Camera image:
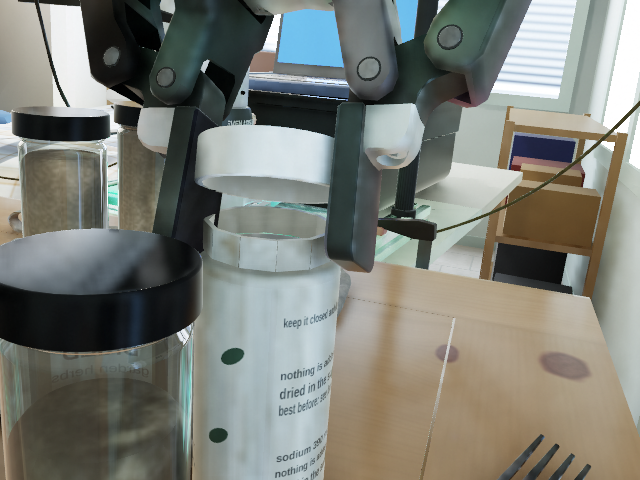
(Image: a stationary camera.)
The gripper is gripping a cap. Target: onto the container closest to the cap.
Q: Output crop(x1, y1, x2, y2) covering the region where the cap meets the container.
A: crop(170, 100, 430, 360)
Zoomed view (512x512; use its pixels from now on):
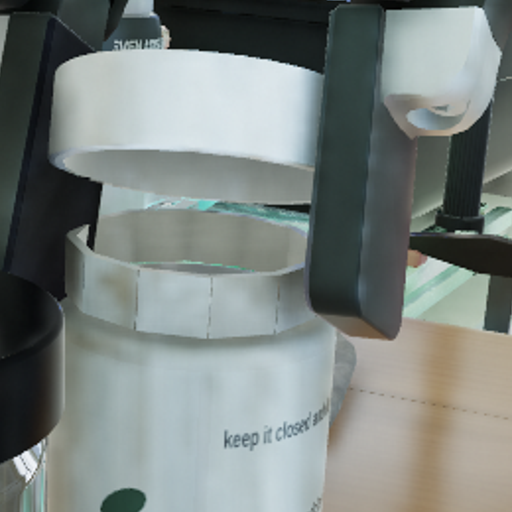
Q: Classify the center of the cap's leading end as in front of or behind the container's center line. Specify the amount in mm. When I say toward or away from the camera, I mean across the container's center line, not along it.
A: in front, 4 mm
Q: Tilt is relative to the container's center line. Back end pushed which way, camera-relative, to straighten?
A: Toward the camera.
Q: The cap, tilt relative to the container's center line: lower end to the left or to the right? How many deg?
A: left, 2°
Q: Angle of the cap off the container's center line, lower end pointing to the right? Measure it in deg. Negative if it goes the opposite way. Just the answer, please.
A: -2
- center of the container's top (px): (199, 239)
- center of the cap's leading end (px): (205, 178)
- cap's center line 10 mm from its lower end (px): (212, 105)
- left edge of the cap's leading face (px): (47, 163)
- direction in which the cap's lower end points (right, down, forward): [-0.08, 0.99, -0.09]
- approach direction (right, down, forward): [-0.08, 0.96, 0.28]
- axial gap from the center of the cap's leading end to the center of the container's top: 10 mm
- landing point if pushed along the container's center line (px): (200, 248)
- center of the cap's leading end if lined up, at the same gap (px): (203, 171)
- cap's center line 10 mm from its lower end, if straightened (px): (210, 103)
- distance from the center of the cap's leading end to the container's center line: 4 mm
